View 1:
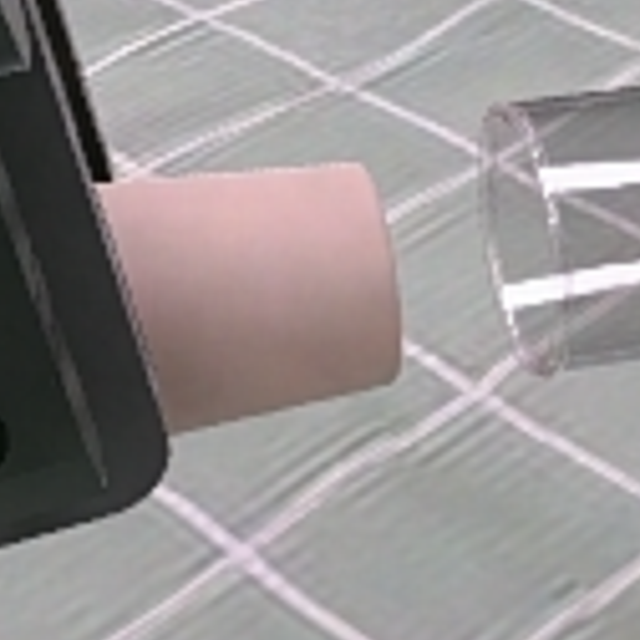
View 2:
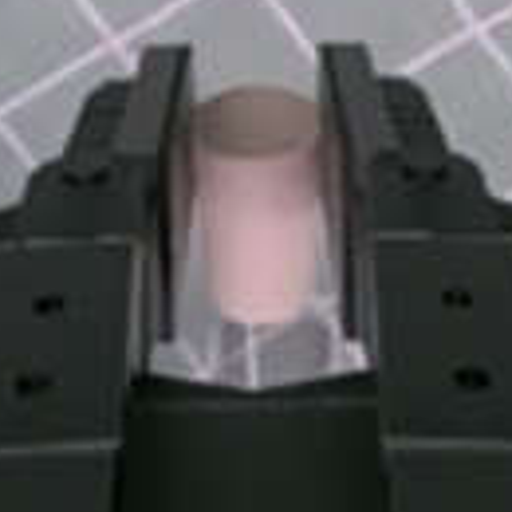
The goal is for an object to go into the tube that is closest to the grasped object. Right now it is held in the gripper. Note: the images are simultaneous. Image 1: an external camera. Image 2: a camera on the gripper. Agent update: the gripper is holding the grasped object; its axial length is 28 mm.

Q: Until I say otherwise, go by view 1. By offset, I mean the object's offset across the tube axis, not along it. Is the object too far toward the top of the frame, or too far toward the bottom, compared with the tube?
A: Too far toward the bottom
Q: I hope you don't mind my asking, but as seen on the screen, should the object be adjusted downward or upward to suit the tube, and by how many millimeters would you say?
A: Upward, 0.9 mm
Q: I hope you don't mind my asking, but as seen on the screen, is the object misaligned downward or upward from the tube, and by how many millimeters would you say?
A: Downward, 0.9 mm
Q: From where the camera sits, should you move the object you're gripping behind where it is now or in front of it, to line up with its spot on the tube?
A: Behind
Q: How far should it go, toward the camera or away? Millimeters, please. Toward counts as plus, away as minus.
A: -1.6 mm
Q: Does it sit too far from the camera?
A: No.
